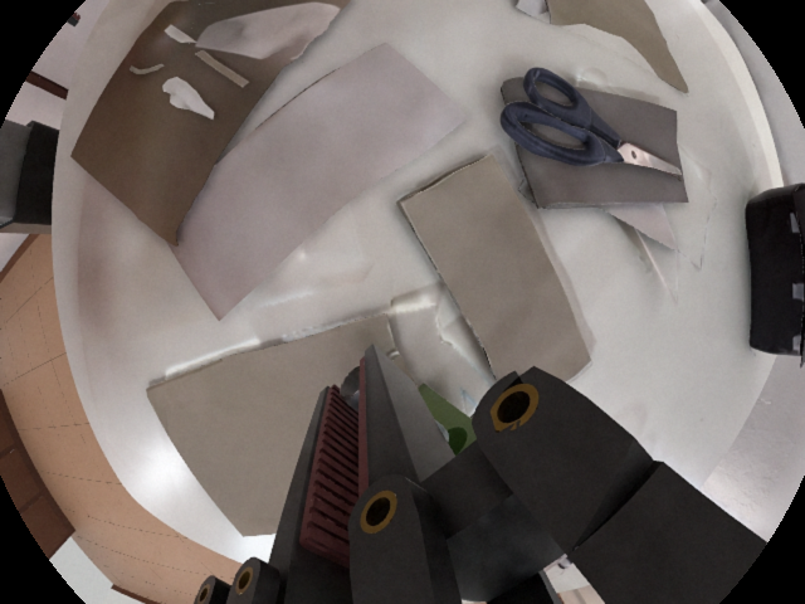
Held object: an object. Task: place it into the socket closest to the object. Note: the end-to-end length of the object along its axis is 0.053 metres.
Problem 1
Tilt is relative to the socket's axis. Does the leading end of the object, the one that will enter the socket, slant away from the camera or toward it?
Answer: away
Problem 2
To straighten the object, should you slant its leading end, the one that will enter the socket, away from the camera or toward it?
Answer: toward
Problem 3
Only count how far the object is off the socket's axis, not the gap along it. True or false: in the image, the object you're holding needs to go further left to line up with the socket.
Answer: False
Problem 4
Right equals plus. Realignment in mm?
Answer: 2.3 mm
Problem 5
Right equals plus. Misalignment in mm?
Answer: -2.3 mm
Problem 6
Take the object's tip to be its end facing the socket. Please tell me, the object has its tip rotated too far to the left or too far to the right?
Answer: Too far to the right.
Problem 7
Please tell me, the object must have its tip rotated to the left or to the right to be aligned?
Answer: To the left.
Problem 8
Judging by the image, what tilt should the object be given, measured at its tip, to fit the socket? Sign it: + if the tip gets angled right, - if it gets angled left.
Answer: -8°
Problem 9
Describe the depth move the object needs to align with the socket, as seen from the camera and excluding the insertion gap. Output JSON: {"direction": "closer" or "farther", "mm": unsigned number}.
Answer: {"direction": "closer", "mm": 4.2}
